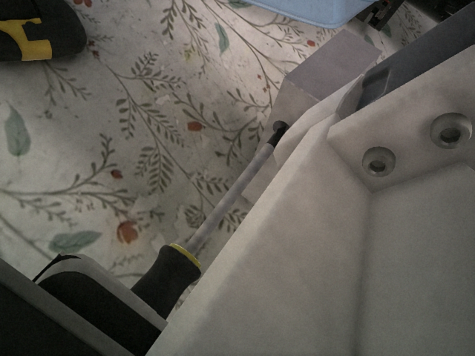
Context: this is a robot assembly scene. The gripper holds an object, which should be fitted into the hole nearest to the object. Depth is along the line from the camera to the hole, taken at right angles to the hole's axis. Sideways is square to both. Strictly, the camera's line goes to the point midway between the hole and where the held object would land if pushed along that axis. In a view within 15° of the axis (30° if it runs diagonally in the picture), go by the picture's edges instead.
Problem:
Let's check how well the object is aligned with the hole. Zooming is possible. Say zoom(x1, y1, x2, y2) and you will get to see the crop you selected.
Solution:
zoom(230, 100, 330, 200)
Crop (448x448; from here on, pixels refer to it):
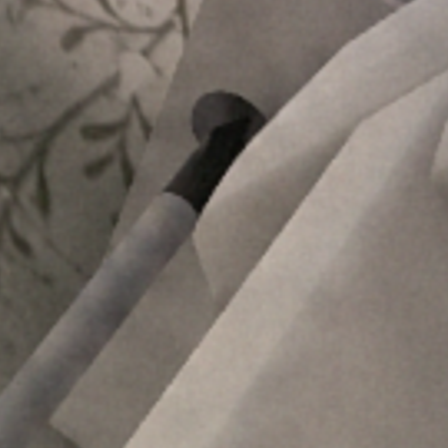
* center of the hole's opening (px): (232, 132)
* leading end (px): (247, 119)
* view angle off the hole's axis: 46.6°
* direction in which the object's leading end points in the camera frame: [0.56, -0.71, 0.42]
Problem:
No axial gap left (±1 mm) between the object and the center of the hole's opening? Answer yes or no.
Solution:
yes
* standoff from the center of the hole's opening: 0.9 mm
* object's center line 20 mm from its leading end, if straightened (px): (143, 220)
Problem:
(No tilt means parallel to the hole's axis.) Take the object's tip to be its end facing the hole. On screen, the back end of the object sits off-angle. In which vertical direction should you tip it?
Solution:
Up
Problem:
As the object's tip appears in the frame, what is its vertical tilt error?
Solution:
Tip tilted up
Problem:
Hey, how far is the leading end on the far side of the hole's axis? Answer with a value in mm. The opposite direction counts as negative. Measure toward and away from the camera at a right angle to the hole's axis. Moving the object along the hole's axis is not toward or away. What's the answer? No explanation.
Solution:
-4.1
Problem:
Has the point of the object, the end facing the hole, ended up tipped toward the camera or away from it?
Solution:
Toward the camera
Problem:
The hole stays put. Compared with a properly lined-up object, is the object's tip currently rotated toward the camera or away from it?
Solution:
The tip is rotated 7.6° toward the camera.
